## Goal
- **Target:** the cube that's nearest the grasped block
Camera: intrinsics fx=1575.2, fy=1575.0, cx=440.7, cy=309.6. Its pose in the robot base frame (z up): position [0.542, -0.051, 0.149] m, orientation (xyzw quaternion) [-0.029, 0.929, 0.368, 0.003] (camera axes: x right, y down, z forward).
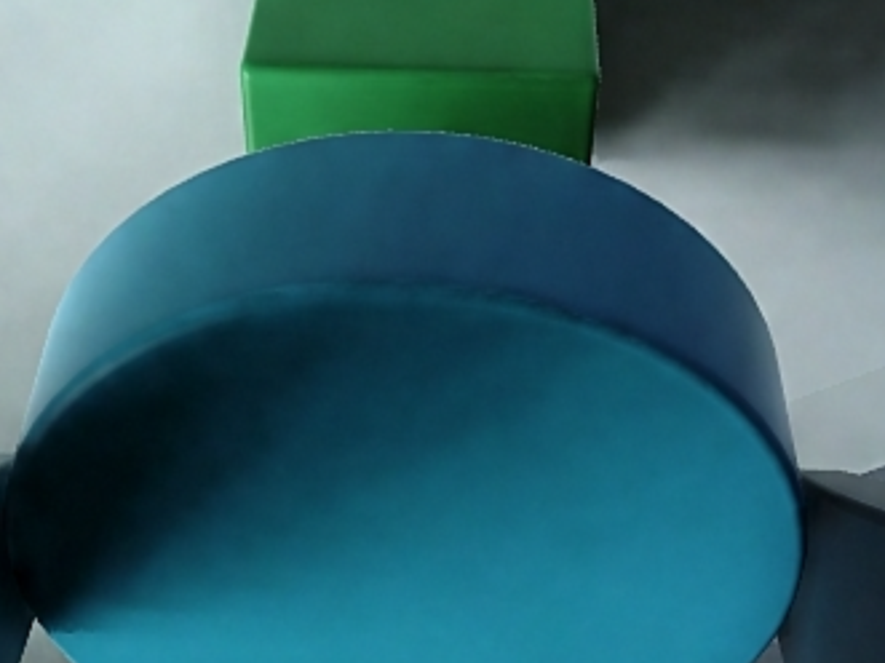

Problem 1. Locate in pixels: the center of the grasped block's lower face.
(412, 415)
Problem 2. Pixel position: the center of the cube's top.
(417, 213)
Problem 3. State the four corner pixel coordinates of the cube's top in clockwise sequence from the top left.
(234, 64), (605, 76), (576, 342), (256, 331)
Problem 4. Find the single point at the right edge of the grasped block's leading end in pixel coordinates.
(772, 432)
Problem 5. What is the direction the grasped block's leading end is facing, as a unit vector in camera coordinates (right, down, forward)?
[0.02, -0.69, 0.72]
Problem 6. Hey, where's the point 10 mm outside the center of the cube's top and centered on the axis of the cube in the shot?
(413, 299)
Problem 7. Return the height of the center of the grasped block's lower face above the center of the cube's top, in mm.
20 mm
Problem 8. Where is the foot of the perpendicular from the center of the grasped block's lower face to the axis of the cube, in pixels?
(407, 392)
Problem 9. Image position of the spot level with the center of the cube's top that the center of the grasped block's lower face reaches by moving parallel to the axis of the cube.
(421, 235)
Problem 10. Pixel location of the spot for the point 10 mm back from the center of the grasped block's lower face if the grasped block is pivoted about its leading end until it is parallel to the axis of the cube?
(406, 525)
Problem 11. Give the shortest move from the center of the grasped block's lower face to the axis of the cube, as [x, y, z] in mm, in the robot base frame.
[0.4, -2.3, 0.0]
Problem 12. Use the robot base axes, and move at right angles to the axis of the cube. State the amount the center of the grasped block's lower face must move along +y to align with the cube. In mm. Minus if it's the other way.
-2
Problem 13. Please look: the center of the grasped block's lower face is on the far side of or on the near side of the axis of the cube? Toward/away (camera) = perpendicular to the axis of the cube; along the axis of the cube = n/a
far side
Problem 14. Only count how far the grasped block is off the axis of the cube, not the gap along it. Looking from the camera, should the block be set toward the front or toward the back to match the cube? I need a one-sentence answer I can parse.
It should be set toward the front.
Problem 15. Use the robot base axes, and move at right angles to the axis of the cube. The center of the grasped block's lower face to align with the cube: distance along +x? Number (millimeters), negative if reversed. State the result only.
0
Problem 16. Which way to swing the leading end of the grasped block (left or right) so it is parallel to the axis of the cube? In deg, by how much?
right, 1°
